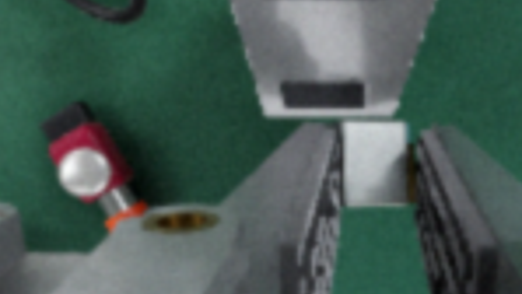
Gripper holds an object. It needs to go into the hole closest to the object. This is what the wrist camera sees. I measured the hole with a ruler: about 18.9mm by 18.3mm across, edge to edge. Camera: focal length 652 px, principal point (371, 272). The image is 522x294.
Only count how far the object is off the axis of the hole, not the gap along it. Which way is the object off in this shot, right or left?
It's off to the right.

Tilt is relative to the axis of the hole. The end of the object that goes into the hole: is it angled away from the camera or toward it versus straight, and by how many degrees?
Toward the camera, 10.1°

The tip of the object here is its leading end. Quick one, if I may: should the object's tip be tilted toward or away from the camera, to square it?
Away

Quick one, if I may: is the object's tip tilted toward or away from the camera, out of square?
Toward
